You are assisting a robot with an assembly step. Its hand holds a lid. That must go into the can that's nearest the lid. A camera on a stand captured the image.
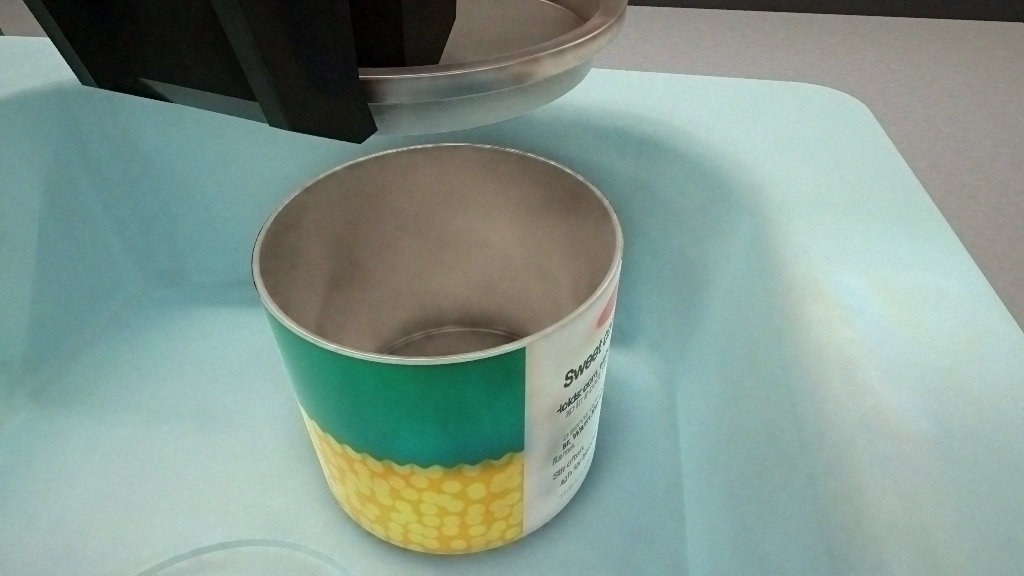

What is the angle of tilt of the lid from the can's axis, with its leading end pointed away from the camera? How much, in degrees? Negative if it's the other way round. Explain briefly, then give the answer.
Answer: If it were straight, the lid would be seen about 71° from end-on
It's seen about 70° from end-on
Its tail end leans 71 - 70 = 1° nearer to the camera, so its leading end points further from the camera
Answer: 1

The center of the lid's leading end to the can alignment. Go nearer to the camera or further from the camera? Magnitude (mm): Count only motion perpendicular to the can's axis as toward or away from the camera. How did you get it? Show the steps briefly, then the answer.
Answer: Leading end at [416, 51], can at [440, 227]
Gap along the axis ≈ 25.0 mm
Pushed straight in, it lands at [431, 192]
Its miss has a component of 35.9 px further from the camera
Scale that way ≈ 3.2 px/mm
Offset = 35.9 / 3.2 = 11.2 mm
Answer: 11.2 mm nearer

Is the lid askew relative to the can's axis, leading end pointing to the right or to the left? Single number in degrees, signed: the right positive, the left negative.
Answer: 0

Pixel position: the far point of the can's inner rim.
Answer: [431, 145]

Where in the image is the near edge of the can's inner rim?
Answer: [454, 355]

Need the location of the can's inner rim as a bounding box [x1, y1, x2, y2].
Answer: [259, 145, 616, 354]

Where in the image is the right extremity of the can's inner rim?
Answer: [610, 212]

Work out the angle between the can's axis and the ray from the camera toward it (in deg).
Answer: 55

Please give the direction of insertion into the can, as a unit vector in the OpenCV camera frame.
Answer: [0.00, 0.76, 0.65]

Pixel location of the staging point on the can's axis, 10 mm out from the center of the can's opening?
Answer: [435, 174]

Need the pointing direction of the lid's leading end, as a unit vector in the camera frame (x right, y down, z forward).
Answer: [0.01, 0.75, 0.66]

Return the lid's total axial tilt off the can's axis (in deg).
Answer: 1
